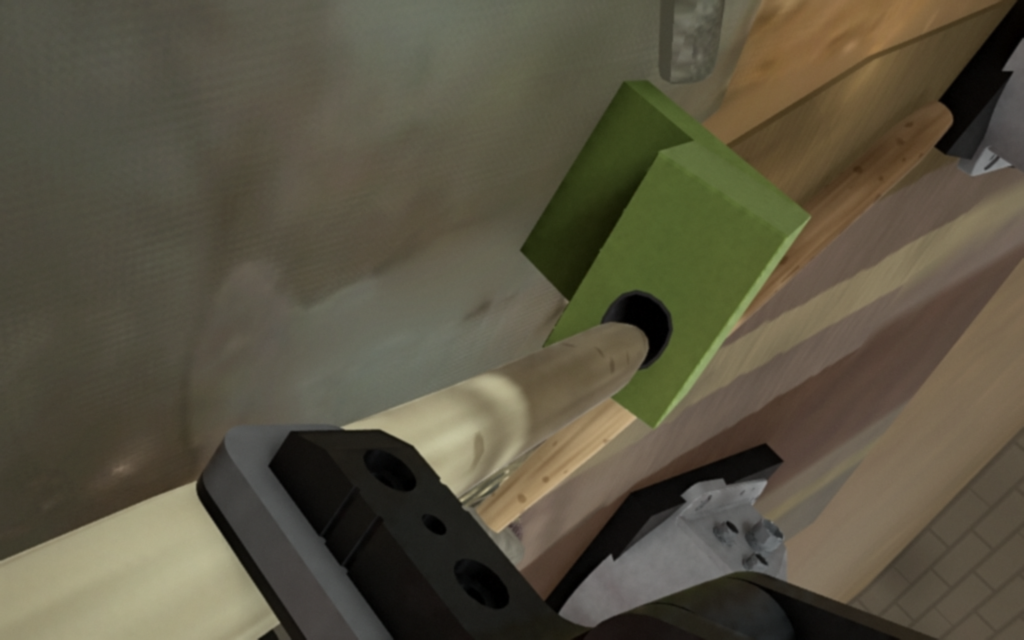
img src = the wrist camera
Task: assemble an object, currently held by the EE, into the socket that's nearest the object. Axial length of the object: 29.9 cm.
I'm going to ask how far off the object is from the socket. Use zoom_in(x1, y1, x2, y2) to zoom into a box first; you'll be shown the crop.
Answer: zoom_in(480, 230, 700, 450)
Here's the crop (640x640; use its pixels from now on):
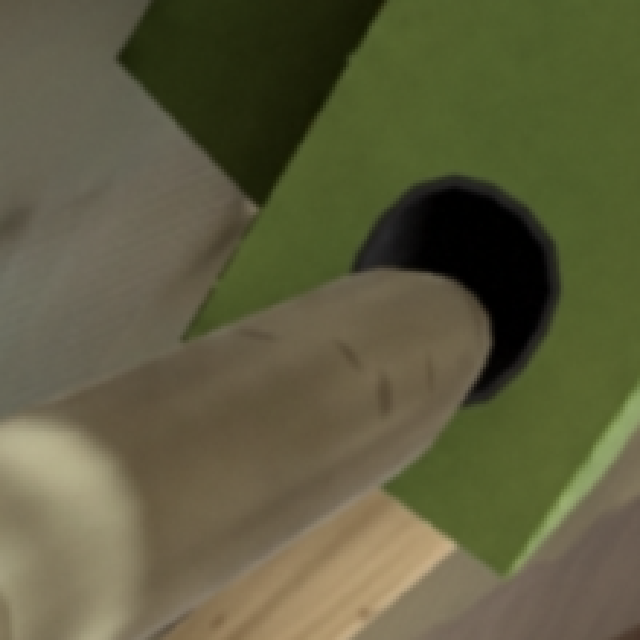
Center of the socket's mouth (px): (450, 294)
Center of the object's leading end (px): (421, 348)
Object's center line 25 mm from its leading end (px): (354, 385)
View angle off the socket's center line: 24°
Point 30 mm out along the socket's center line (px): (346, 374)
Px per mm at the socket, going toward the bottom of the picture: 9.3
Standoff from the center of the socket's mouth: 4 mm
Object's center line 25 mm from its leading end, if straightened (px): (333, 418)
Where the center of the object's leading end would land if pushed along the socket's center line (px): (433, 338)

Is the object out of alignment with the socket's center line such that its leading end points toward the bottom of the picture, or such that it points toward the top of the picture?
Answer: Down

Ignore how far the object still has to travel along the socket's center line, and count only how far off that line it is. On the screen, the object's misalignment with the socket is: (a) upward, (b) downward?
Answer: (b) downward

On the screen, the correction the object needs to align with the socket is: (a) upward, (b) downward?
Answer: (a) upward

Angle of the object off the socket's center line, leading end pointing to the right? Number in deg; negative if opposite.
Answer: -4

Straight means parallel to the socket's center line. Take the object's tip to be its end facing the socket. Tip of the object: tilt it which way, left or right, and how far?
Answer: 4° to the right
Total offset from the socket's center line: 5 mm
